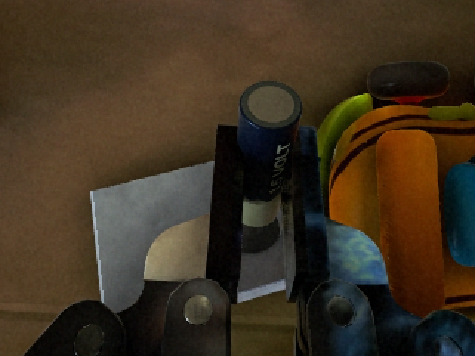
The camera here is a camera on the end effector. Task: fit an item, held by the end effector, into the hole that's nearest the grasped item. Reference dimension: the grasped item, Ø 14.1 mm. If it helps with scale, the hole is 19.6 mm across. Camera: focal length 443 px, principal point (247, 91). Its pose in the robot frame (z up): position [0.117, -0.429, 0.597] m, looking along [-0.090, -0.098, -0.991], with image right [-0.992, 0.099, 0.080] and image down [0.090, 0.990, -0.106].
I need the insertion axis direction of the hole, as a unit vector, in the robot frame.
[0.00, 0.43, -0.90]
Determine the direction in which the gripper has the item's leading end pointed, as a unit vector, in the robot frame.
[0.04, 0.57, -0.82]
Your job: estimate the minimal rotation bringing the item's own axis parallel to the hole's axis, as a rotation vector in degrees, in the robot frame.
[-9, 2, 1]
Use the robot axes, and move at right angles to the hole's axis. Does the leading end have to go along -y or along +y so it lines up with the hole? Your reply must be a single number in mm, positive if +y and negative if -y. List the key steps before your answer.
Move right ≈ -0.8 mm, along [-0.96, 0.25, 0.12]
Move to the far side ≈ -3.3 mm, along [-0.27, -0.87, -0.41]
y: -0.8 × 0.25 + -3.3 × -0.87 = 2.7 mm
=> 2.7
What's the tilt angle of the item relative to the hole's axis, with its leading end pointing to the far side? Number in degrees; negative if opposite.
-9
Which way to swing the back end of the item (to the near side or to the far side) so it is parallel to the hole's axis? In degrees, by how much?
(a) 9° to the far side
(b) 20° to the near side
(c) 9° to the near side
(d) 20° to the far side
c
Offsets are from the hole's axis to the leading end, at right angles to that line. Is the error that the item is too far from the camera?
Yes
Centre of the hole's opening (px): (251, 220)
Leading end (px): (255, 207)
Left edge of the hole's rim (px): (219, 215)
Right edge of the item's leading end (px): (278, 211)
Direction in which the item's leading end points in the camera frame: [-0.05, 0.65, 0.76]
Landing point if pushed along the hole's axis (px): (255, 210)
